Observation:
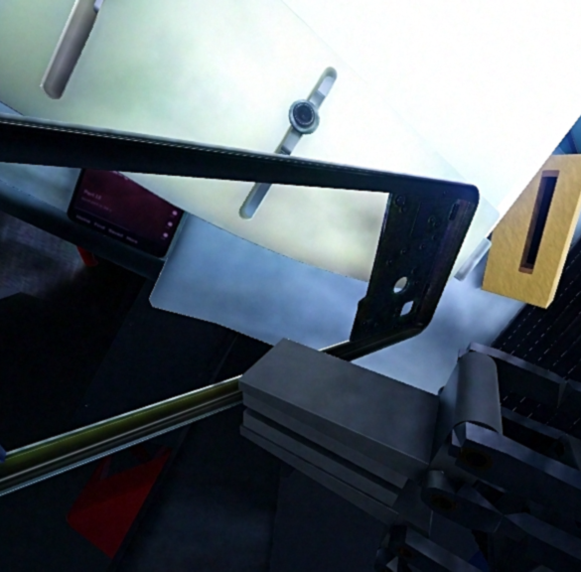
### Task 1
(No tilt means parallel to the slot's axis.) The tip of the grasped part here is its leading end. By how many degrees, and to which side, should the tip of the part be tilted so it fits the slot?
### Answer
8° to the left

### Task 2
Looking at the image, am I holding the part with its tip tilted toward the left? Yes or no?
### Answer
No

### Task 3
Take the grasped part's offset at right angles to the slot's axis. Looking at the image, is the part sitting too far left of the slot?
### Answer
No

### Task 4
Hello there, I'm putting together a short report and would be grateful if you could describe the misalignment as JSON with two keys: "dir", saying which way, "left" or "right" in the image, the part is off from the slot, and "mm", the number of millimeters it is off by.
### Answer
{"dir": "right", "mm": 4.0}

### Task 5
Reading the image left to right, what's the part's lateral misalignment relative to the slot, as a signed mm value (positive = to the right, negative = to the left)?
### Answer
+4.0 mm

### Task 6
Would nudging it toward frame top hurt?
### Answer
No

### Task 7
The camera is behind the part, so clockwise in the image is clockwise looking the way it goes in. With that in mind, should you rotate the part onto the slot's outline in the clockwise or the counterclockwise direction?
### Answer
Rotate it in the counterclockwise direction.

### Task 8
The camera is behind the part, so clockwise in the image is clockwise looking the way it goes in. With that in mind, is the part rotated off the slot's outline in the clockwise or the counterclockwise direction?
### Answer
It's rotated off in the clockwise direction.

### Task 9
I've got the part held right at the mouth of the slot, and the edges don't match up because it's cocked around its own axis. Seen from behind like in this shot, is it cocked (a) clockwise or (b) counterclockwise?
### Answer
a

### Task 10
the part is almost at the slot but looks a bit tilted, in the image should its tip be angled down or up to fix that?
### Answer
its tip should be angled up.

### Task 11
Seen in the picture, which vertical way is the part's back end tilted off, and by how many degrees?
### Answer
Up, 4°
